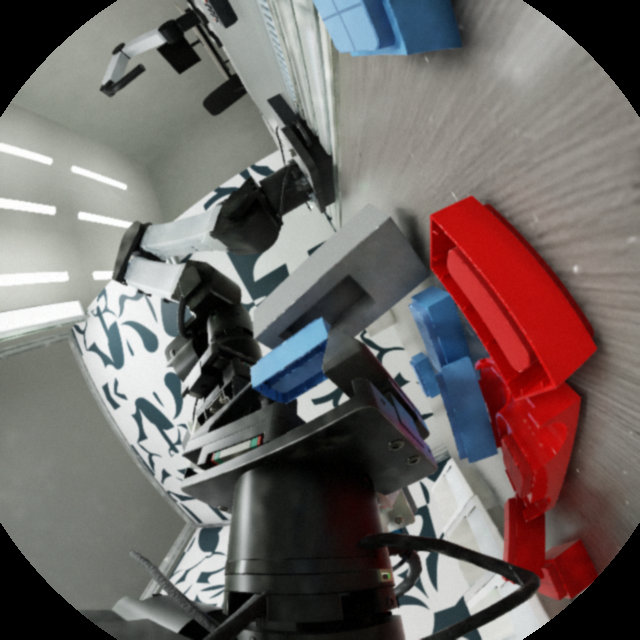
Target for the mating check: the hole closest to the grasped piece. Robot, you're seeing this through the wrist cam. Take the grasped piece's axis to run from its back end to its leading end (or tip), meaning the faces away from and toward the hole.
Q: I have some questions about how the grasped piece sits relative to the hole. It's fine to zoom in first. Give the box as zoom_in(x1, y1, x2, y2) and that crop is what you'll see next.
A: zoom_in(190, 210, 480, 500)
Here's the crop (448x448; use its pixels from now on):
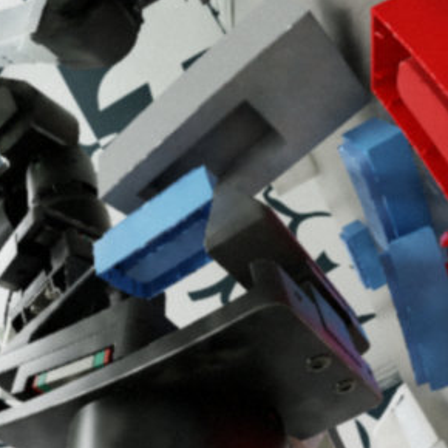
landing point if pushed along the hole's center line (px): (163, 206)
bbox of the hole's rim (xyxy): [135, 98, 288, 226]
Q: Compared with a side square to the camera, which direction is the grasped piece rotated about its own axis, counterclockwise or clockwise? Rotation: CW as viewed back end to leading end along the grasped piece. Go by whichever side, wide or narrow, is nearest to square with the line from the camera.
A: counterclockwise
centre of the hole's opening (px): (212, 168)
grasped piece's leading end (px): (165, 216)
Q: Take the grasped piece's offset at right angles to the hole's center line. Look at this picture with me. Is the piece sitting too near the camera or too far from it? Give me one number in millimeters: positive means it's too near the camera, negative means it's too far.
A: -14.4 mm
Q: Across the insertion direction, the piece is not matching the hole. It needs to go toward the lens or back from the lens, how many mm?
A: Toward the lens, 14.4 mm.
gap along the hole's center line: 6.9 mm
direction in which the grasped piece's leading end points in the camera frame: [-0.21, -0.61, 0.76]
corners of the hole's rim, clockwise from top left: (135, 194), (245, 98), (288, 142), (185, 226)
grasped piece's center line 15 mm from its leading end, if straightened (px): (170, 240)
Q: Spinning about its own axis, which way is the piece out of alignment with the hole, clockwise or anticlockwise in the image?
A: It's out clockwise.
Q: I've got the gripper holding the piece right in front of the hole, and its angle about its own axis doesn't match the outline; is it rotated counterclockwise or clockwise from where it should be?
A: It's rotated 6° clockwise from where it should be.
